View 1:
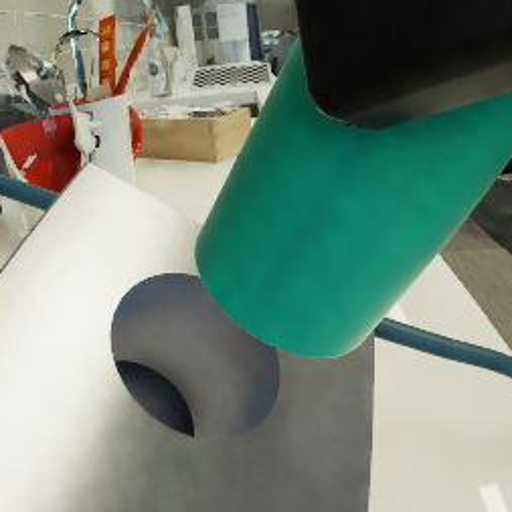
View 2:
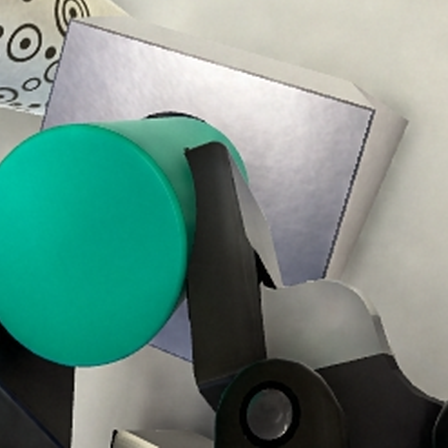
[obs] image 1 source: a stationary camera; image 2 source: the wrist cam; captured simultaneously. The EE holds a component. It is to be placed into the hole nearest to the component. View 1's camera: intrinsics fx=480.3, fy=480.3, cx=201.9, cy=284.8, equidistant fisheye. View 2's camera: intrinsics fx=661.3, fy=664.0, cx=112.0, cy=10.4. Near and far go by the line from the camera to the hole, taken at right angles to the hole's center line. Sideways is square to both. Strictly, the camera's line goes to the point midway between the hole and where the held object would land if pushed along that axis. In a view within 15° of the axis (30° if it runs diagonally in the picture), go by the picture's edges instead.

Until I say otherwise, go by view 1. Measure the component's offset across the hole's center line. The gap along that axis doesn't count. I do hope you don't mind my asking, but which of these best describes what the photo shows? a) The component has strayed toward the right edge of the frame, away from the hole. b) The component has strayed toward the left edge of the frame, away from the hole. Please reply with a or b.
a
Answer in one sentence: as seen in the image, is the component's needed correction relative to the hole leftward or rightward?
Its needed correction is leftward.
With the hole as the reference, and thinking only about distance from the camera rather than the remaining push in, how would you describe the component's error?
Further from the camera than the target
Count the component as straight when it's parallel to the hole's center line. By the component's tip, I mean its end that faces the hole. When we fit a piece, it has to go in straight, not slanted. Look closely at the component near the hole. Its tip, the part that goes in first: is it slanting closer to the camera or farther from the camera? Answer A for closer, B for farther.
A
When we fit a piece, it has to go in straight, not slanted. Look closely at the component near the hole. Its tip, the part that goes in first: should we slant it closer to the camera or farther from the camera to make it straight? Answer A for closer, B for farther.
B
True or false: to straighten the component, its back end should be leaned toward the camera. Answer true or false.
true
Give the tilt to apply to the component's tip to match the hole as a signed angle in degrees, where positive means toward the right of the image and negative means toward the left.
-9.1°
